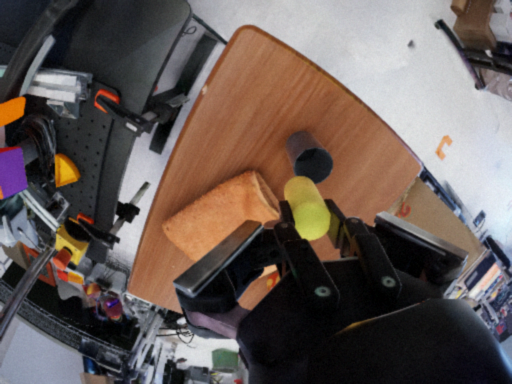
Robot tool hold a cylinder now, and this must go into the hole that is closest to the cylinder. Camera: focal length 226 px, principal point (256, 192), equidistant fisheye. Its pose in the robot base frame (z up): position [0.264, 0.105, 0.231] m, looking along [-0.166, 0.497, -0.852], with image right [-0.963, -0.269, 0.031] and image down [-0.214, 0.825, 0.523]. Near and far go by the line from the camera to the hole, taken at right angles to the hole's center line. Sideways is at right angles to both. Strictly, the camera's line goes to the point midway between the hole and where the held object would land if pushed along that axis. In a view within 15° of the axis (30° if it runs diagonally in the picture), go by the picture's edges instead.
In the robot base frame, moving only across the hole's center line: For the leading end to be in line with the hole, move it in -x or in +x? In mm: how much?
18.2 mm -x
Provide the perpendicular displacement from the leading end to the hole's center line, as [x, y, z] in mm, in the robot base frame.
[-18.2, -13.9, 0.0]
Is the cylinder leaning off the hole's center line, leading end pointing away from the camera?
Yes
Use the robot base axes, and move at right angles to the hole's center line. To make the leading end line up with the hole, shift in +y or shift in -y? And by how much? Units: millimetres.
13.9 mm -y
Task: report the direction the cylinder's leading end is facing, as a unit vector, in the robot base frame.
[-0.12, 0.15, -0.98]
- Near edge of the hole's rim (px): (306, 150)
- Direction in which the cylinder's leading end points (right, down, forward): [0.05, -0.37, 0.93]
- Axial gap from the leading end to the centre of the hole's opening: 34.4 mm
